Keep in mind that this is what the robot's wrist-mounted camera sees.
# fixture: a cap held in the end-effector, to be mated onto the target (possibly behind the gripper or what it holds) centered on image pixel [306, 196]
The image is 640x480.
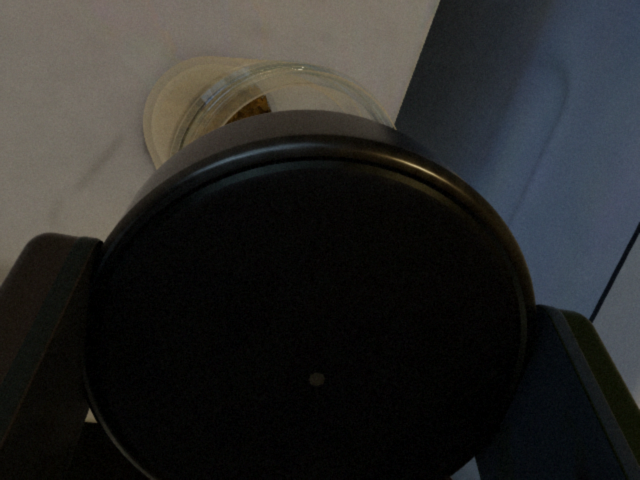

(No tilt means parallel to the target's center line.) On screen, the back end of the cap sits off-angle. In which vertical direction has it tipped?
Down
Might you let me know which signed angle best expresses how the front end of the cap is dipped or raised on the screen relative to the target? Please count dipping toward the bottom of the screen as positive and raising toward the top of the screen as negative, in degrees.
-2.5°
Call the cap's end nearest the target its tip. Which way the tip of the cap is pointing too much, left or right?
It points too much to the right.
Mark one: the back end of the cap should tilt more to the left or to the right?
right
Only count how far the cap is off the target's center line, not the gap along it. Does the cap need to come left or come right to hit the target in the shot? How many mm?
Right, 11.6 mm
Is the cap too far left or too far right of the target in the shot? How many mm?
Left, 11.6 mm
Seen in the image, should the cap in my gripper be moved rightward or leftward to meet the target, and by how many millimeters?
Rightward, 11.6 mm
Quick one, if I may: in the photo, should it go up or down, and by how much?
Up, 4.3 mm
